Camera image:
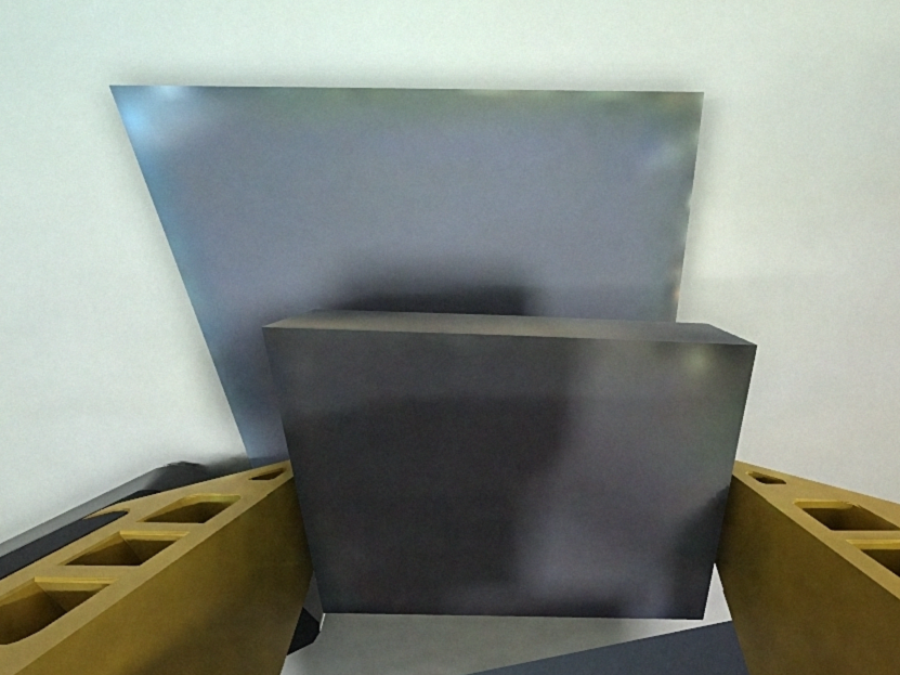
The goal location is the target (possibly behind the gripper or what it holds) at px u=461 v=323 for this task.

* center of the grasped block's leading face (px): [511, 445]
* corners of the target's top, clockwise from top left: [108, 84], [706, 84], [660, 457], [265, 515]
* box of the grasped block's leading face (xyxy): [314, 309, 713, 556]
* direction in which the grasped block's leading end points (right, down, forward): [0.01, -0.32, 0.95]
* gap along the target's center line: 1.2 cm
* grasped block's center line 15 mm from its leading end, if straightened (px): [523, 482]
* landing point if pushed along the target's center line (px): [504, 423]
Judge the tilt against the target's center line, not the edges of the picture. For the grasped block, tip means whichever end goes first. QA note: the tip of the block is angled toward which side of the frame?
Right
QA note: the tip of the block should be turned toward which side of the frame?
Left
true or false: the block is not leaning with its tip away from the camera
false
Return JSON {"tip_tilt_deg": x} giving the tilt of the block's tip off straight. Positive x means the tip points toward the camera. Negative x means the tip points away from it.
{"tip_tilt_deg": -6.4}
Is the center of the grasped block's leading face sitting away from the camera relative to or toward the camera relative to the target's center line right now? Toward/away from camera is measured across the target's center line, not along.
away
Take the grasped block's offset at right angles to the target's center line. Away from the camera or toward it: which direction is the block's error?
Away from the camera.
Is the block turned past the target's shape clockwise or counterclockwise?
clockwise
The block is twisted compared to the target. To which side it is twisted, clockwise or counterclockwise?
Clockwise
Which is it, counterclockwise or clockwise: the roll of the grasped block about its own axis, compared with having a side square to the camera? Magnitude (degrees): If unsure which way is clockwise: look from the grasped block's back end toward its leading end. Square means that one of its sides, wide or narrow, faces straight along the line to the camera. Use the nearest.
counterclockwise, 0.3°
